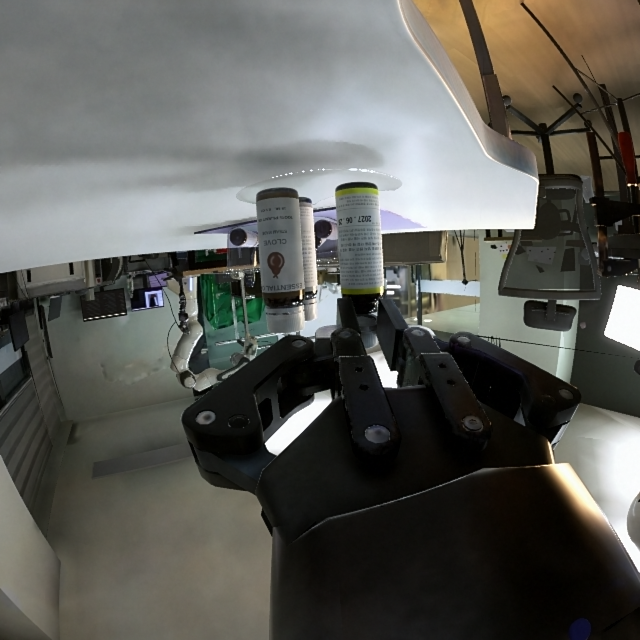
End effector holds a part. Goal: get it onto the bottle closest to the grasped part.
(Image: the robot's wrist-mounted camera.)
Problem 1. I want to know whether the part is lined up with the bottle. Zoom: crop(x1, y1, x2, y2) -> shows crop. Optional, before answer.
crop(300, 280, 400, 380)
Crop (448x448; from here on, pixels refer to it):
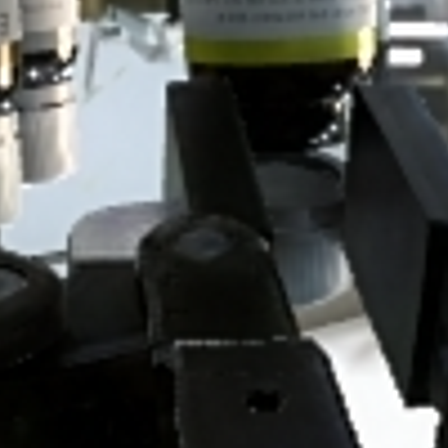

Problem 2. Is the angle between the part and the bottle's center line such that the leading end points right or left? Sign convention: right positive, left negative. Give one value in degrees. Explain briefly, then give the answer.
Leading end at [276, 173]
10 mm back along its center line: [271, 246]
If it were straight, that would be at [278, 251]
The difference has a component of 7.4 px left
At about 7.93 px/mm, that's 7.4 / 7.93 = 0.9 mm
Its tail end leans asin(0.9 / 10) = 5° that way, so its leading end points right
Answer: 5

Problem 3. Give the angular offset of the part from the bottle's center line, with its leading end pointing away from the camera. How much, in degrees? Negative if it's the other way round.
-11

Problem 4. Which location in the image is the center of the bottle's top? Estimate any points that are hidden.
[283, 141]

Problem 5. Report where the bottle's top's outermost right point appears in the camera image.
[348, 138]

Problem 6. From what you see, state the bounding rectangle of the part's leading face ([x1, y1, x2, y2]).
[189, 142, 362, 207]

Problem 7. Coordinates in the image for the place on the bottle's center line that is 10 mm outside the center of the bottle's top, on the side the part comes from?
[286, 220]

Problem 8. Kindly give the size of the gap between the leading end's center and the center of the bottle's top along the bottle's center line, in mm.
3.8 mm

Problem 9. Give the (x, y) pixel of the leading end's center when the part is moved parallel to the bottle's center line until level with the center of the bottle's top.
[274, 143]
